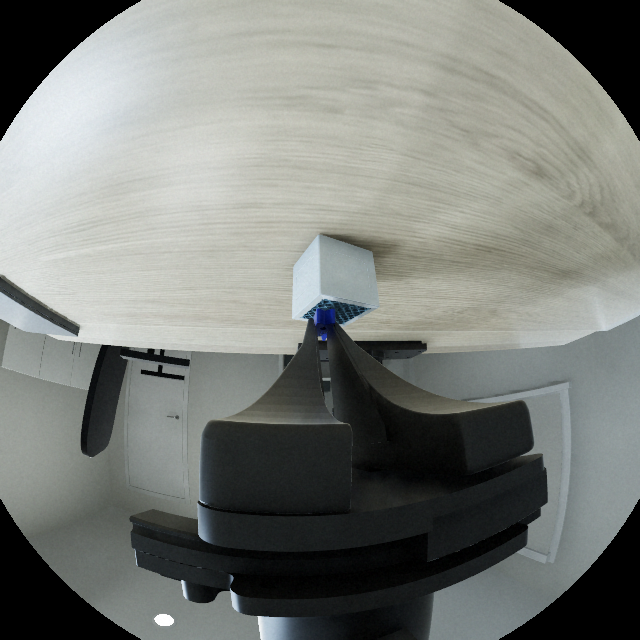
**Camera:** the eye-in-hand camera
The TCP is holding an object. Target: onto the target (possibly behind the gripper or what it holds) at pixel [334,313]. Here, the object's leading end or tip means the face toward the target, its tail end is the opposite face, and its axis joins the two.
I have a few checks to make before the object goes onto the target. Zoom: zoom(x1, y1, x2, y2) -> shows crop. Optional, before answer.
zoom(260, 160, 460, 360)
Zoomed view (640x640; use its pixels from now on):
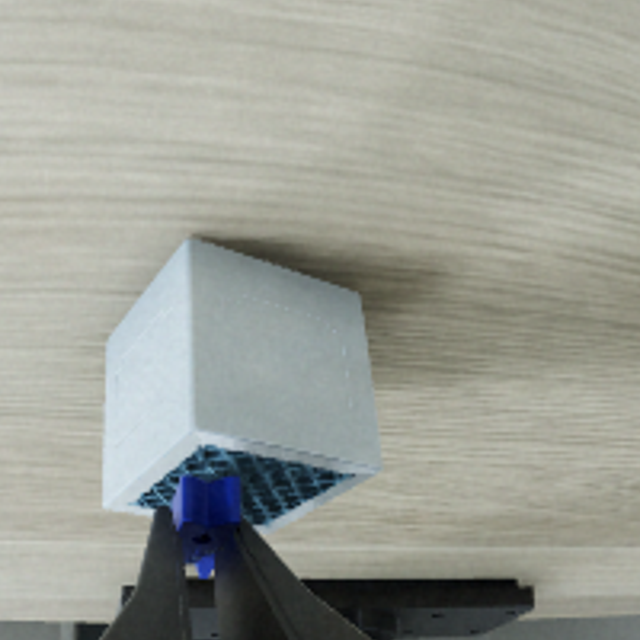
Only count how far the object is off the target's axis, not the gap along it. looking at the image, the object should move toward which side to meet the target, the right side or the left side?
the right side
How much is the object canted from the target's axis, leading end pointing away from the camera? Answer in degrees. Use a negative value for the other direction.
-4.3
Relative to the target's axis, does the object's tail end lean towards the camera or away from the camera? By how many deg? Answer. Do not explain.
4.3° away
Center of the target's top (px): (237, 489)
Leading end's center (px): (193, 511)
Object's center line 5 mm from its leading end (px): (193, 538)
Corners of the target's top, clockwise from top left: (99, 508), (191, 427), (388, 469), (270, 534)
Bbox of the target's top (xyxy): [99, 427, 388, 534]
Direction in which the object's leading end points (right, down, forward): [0.00, -0.96, 0.27]
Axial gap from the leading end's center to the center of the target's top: 4 mm
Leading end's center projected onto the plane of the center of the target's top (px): (193, 489)
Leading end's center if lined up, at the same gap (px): (238, 511)
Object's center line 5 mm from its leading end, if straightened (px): (194, 537)
